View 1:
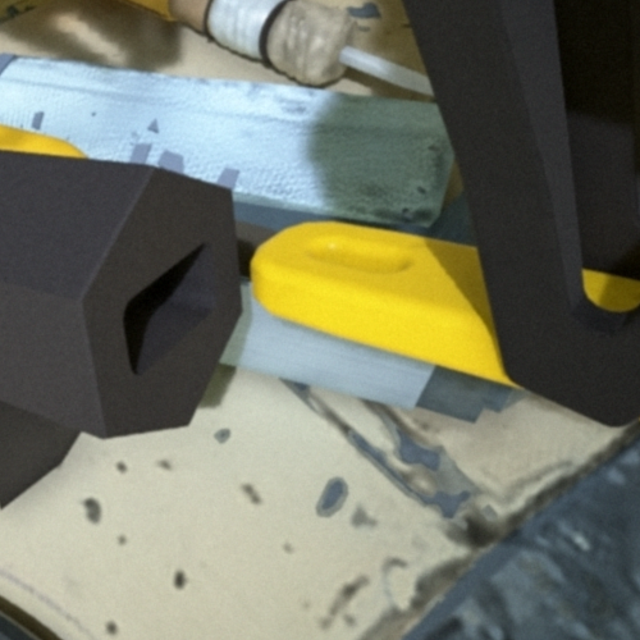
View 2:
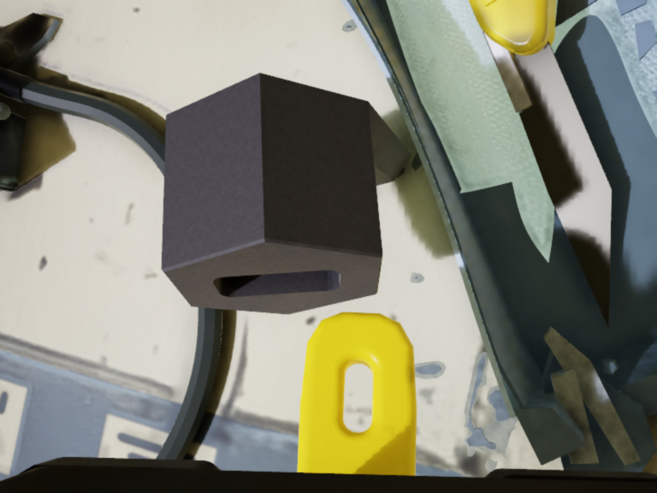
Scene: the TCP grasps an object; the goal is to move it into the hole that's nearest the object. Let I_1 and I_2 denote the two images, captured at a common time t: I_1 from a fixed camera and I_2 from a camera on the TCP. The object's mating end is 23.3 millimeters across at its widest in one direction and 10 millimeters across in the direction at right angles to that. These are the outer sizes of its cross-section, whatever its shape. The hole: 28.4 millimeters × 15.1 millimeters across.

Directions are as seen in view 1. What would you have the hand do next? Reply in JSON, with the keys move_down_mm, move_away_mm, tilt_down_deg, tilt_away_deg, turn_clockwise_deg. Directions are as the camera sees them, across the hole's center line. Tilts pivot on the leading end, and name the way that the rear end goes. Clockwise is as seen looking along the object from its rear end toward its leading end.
{"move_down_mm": 12.1, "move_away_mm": -13.9, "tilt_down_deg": -3, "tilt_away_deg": 5, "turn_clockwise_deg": 0}
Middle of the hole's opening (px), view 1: (173, 306)
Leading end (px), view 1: (269, 258)
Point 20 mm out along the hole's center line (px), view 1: (276, 330)
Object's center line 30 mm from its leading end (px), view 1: (431, 297)
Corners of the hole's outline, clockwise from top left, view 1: (120, 306), (211, 236), (218, 306), (132, 383)
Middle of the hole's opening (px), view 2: (278, 284)
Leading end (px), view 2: (361, 316)
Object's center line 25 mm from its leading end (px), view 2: (357, 433)
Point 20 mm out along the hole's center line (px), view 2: (281, 371)
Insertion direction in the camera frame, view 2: [-0.06, -0.93, 0.36]
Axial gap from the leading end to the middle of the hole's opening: 9.5 mm
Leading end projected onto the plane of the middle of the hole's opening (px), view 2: (357, 275)
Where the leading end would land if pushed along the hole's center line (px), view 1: (224, 250)

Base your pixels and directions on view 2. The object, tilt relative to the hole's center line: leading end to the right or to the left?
Right

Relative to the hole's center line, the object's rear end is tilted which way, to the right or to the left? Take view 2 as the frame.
Left
